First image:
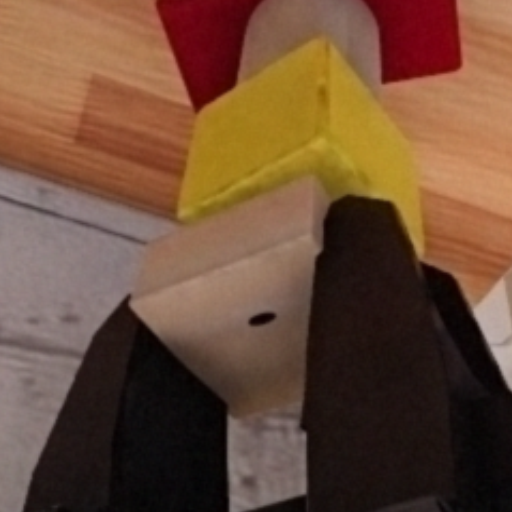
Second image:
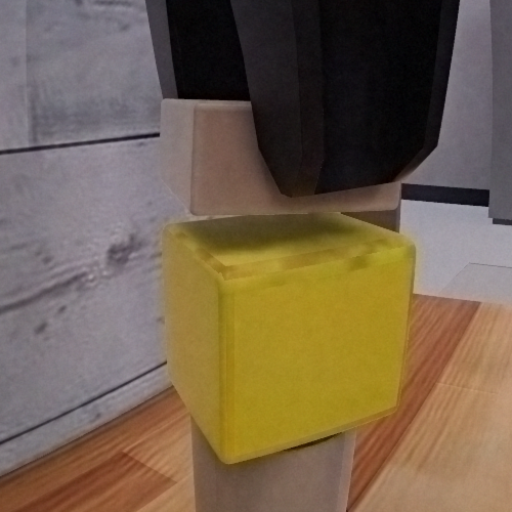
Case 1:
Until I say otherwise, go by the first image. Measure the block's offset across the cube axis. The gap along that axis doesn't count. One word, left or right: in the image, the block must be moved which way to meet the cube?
right
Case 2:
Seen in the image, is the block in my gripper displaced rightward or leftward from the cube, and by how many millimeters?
Leftward, 3.5 mm
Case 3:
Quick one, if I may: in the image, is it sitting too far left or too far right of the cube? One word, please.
left
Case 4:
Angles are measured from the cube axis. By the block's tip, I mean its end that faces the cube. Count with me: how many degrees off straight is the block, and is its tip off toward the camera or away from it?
2.7 degrees, away from the camera.
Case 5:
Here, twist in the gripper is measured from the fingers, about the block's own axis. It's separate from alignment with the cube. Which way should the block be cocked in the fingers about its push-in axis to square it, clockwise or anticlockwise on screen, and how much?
anticlockwise, 5.7°
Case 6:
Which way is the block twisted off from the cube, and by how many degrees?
Clockwise, 5.9°
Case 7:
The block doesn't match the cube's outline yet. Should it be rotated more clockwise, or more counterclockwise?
It should be rotated more counterclockwise.
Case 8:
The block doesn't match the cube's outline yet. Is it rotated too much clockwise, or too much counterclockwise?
It's rotated too much clockwise.
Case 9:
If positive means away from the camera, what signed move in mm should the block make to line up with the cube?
-3.2 mm
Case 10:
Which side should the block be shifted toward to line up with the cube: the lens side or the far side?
the lens side
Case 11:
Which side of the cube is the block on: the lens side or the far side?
the far side
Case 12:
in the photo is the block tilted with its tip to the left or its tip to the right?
right
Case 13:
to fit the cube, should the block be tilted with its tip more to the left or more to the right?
left
